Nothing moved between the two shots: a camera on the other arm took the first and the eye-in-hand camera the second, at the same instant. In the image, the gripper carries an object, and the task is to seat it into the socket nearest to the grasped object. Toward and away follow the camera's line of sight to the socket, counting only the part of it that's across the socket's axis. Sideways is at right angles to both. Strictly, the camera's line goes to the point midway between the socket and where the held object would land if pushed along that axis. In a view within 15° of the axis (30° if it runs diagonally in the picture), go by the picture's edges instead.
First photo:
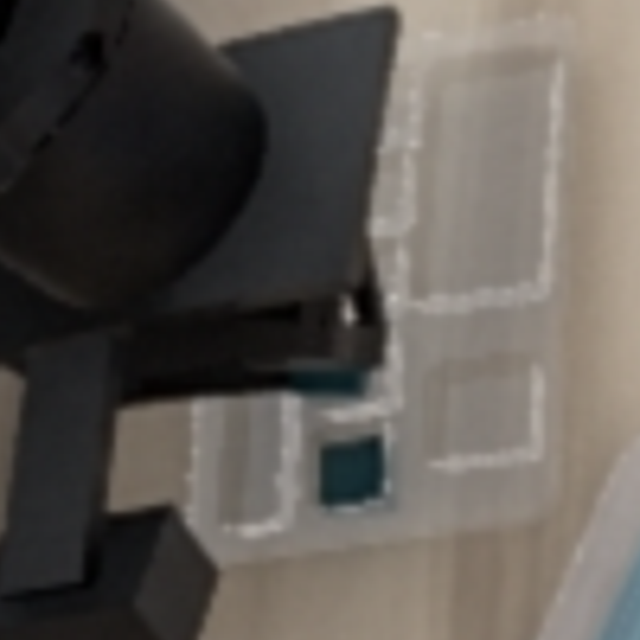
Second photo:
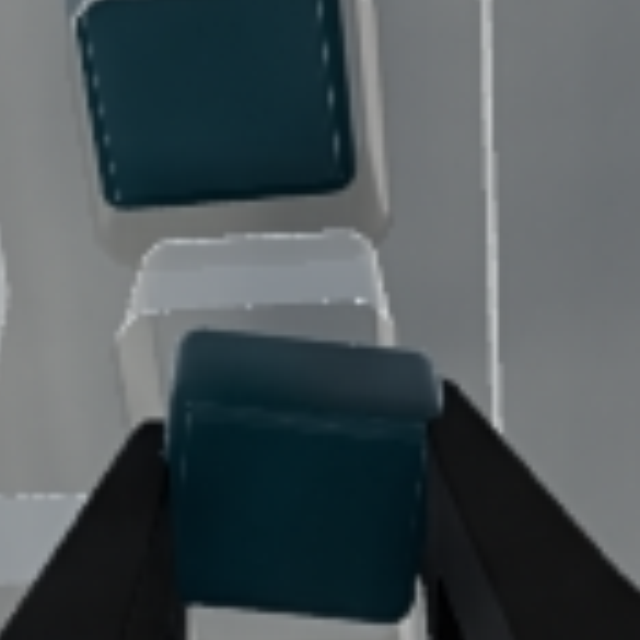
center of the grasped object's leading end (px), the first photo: (340, 366)
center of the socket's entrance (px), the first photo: (350, 366)
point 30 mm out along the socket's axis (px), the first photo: (304, 327)
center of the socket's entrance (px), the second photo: (263, 427)
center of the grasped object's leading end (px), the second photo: (294, 432)
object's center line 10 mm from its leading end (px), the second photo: (295, 521)
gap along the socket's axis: 0.001 m
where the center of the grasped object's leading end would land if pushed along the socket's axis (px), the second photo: (294, 427)
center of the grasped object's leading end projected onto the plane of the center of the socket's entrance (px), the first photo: (341, 367)
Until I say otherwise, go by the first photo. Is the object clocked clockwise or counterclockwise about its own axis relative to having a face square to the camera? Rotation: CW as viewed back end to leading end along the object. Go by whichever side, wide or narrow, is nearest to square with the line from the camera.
counterclockwise
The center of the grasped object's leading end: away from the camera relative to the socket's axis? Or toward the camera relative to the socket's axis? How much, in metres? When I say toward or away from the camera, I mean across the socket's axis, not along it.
away, 0.002 m
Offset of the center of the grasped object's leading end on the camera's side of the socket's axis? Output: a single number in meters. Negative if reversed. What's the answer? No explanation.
-0.002
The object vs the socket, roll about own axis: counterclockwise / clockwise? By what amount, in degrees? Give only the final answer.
clockwise, 10.6 degrees
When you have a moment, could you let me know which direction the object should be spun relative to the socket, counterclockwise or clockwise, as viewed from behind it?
Counterclockwise
